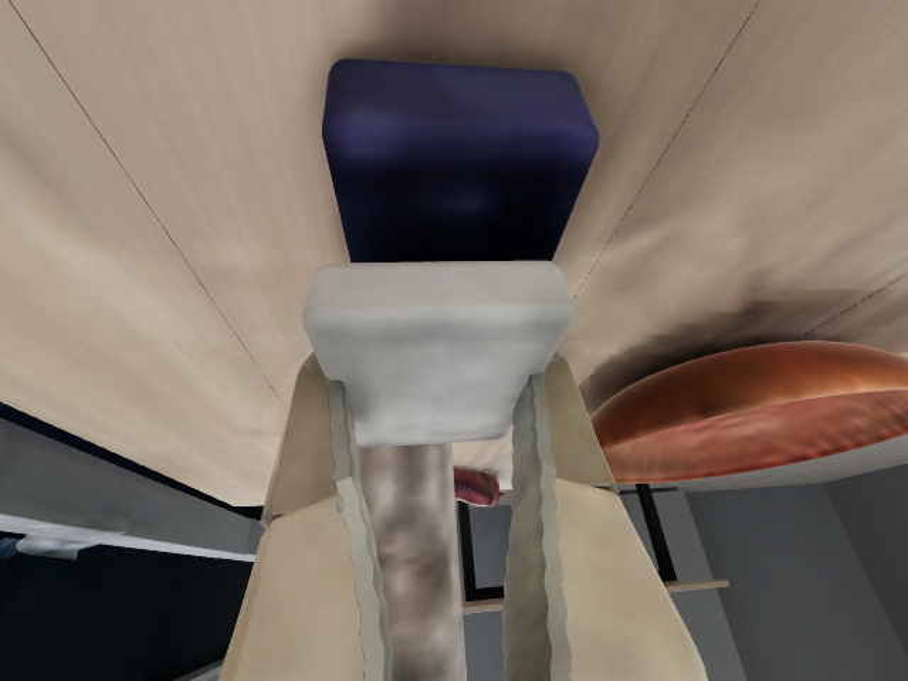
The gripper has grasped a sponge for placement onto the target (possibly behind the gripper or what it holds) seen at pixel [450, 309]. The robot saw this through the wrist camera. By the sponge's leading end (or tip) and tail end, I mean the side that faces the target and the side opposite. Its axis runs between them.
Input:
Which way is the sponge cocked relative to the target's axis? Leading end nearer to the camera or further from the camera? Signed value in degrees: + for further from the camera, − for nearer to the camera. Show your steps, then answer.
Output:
Leading end at (436, 346)
20 mm back along its center line: (439, 401)
If it were straight, that would be at (439, 401)
The difference has a component of 0.2 px nearer to the camera
At about 1.15 px/mm, that's 0.2 / 1.15 = 0.2 mm
Its tail end leans asin(0.2 / 20) = 1° that way, so its leading end points further from the camera
So: 1

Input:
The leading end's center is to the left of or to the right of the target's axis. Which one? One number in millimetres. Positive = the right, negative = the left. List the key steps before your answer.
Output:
Leading end at (436, 346), target at (450, 309)
Gap along the axis ≈ 11.3 mm
Pushed straight on, it lands at (434, 318)
Its miss has a component of 16.7 px to the left
Scale that way ≈ 2.88 px/mm
Offset = 16.7 / 2.88 = 5.8 mm
So: -5.8

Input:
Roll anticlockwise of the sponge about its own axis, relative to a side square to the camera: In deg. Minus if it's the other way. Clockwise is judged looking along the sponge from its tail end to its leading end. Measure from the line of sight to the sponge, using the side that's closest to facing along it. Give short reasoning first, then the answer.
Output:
Across its leading end, its midline runs from (352, 349) to (516, 343)
Square to the camera, that would run from (353, 351) to (517, 340)
So it's rolled about 4° clockwise
So: -4

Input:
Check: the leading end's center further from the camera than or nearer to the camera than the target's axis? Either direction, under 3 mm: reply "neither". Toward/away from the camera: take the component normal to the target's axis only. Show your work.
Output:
Leading end at (436, 346), target at (450, 309)
Gap along the axis ≈ 11.3 mm
Pushed straight on, it lands at (434, 318)
Its miss has a component of 7.4 px further from the camera
Scale that way ≈ 1.57 px/mm
Offset = 7.4 / 1.57 = 4.7 mm
So: further

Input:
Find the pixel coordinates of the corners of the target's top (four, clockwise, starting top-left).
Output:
(319, 125), (608, 129), (503, 383), (379, 389)

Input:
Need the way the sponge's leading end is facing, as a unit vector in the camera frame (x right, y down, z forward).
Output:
[-0.08, -0.86, 0.50]

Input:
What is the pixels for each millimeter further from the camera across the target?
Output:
1.6

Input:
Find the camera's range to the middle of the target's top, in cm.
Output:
14.3 cm

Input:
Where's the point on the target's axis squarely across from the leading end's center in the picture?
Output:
(452, 338)
